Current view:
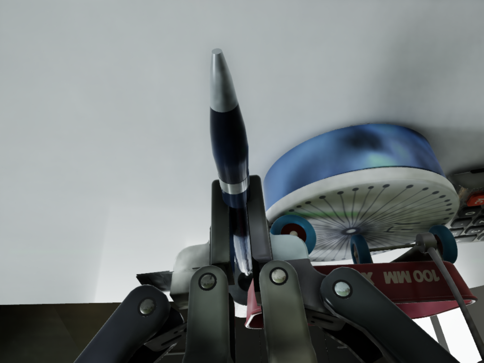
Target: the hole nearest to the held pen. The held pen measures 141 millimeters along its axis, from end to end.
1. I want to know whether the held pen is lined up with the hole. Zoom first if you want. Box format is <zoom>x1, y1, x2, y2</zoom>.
<zoom>190, 230, 290, 330</zoom>
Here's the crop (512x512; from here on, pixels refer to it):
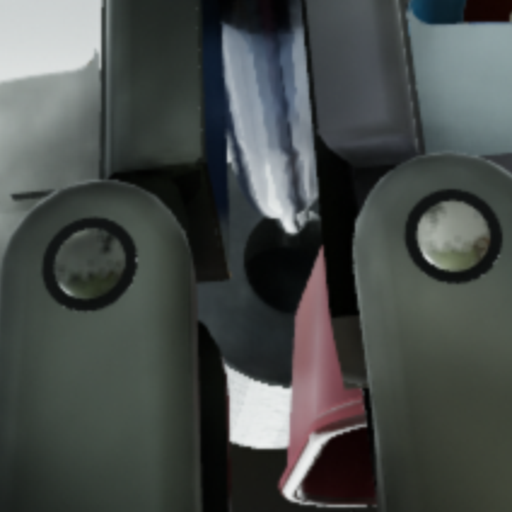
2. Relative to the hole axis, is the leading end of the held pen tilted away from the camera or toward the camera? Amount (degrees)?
1° toward
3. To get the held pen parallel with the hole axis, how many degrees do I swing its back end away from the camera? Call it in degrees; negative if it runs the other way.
-1
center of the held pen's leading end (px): [292, 218]
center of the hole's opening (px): [293, 260]
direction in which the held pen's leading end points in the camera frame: [0.06, 0.59, 0.80]
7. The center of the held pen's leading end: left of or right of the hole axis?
left
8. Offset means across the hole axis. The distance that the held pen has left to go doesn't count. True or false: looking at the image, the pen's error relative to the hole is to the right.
False
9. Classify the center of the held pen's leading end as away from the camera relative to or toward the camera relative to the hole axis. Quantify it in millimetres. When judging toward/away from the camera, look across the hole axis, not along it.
3 mm away
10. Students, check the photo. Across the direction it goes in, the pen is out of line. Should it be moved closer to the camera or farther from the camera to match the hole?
Closer
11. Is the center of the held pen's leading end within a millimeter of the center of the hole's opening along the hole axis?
no
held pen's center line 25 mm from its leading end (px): [280, 129]
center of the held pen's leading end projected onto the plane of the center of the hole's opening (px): [287, 234]
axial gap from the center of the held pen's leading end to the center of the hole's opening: 6 mm
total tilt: 9°
